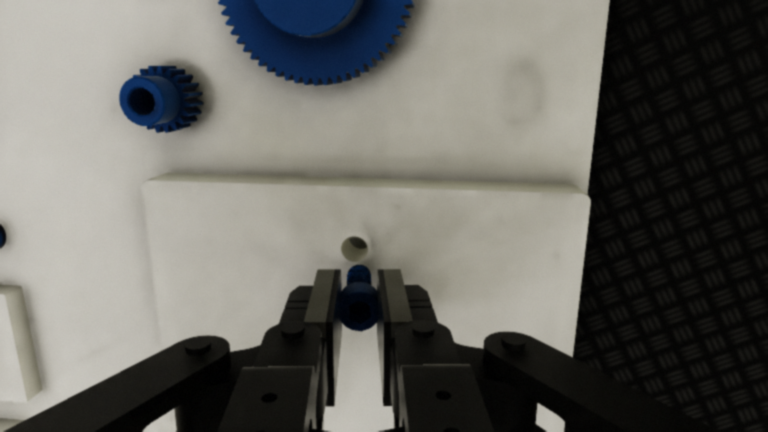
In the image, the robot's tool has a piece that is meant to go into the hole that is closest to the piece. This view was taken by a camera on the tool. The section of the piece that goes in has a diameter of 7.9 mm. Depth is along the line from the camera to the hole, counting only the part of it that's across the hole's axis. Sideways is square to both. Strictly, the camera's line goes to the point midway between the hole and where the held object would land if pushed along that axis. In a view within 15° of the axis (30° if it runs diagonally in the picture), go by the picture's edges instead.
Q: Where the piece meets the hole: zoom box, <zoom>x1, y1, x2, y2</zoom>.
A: <zoom>300, 220, 410, 330</zoom>
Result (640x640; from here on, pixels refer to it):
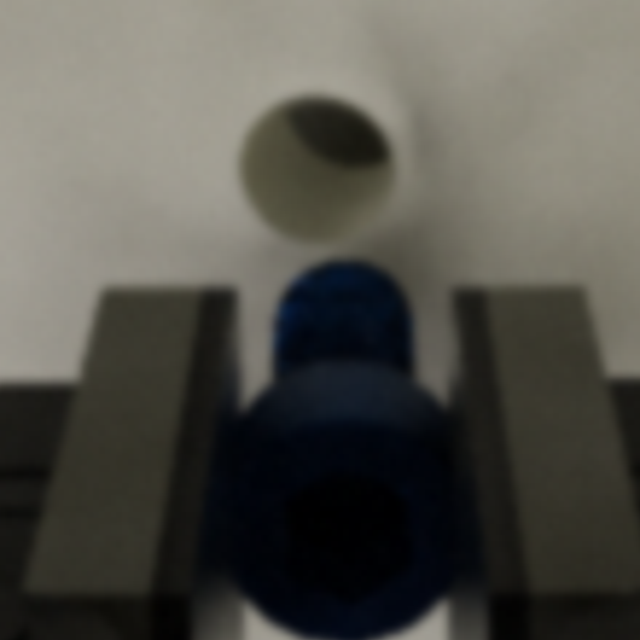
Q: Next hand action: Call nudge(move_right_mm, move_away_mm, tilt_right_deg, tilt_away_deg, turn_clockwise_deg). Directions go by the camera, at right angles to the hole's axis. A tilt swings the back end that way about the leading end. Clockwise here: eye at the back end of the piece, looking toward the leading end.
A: nudge(-5.1, -6.2, -9, 4, 0)
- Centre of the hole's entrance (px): (317, 170)
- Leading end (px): (343, 320)
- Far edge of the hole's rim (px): (287, 235)
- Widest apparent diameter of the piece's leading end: 138 px
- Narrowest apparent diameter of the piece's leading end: 127 px
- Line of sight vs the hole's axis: 22°
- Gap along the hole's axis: 4 mm
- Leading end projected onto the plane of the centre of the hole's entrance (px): (353, 296)
